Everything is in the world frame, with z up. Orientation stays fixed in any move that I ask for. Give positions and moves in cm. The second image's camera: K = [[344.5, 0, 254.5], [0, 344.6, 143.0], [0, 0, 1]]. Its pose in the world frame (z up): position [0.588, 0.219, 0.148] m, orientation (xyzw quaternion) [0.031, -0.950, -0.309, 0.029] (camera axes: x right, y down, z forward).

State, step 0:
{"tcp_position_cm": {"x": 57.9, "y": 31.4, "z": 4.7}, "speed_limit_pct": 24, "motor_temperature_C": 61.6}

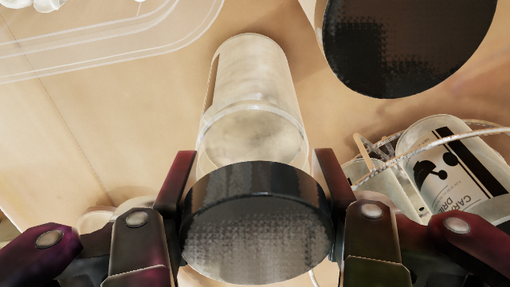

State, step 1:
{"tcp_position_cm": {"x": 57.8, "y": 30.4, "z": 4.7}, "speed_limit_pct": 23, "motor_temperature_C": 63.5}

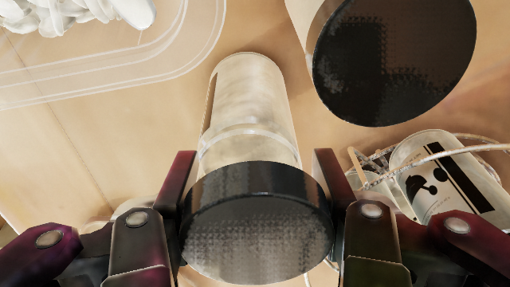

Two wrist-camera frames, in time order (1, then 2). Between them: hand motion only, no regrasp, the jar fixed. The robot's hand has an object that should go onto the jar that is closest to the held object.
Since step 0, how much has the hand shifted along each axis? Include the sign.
{"x": -0.1, "y": -1.0, "z": 0.0}
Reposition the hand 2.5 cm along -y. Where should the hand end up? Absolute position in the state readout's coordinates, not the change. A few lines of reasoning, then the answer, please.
Now at {"x": 57.8, "y": 30.4, "z": 4.7}
Move by {"x": 0.0, "y": -2.5, "z": 0.0}
x: 57.8 + 0.0 = 57.8
y: 30.4 - 2.5 = 27.9
z: 4.7 + 0.0 = 4.7
So: {"x": 57.8, "y": 27.9, "z": 4.7}
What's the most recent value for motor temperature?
63.5 C
